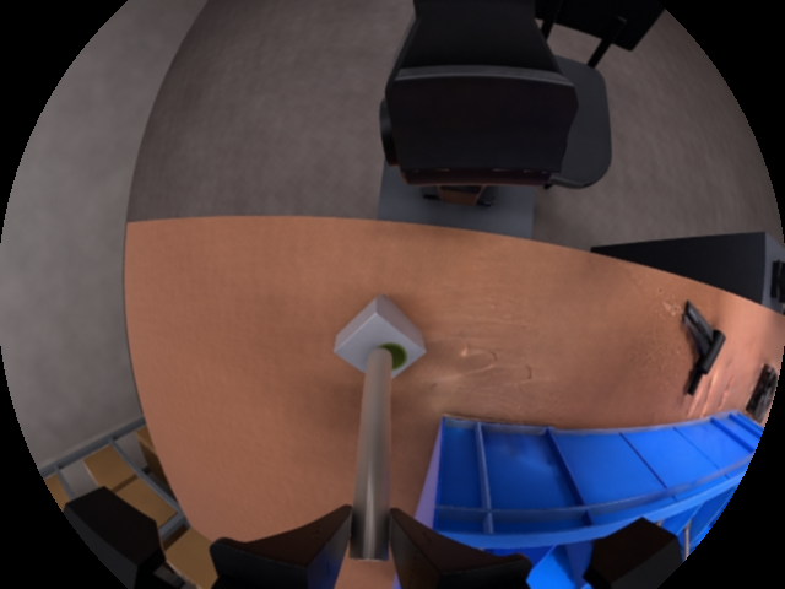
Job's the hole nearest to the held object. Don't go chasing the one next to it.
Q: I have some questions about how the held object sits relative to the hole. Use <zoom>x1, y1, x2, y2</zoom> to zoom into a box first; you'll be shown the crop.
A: <zoom>300, 290, 460, 450</zoom>
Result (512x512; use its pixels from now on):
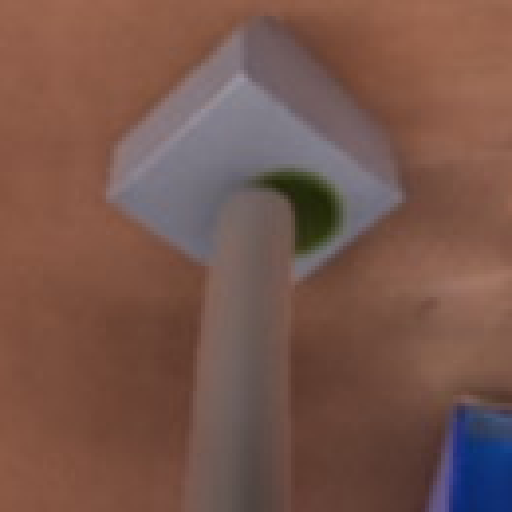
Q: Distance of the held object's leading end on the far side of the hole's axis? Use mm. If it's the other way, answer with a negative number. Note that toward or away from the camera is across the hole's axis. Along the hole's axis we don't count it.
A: -8
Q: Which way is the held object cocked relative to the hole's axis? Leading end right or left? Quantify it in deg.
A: right, 5 deg
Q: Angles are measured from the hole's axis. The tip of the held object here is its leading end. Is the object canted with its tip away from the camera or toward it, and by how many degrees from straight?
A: Tip toward the camera, 6°
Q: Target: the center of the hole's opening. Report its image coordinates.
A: (288, 215)
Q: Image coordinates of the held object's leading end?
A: (256, 210)
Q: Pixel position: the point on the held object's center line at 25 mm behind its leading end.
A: (251, 291)
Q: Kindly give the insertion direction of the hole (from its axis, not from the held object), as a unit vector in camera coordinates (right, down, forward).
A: [-0.06, -0.44, 0.90]
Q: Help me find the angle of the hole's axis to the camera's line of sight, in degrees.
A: 39 deg
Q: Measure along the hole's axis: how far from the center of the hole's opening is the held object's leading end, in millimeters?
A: 8 mm
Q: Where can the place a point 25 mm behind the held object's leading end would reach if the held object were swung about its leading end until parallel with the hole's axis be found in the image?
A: (259, 282)
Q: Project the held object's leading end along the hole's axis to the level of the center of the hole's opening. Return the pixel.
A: (255, 190)
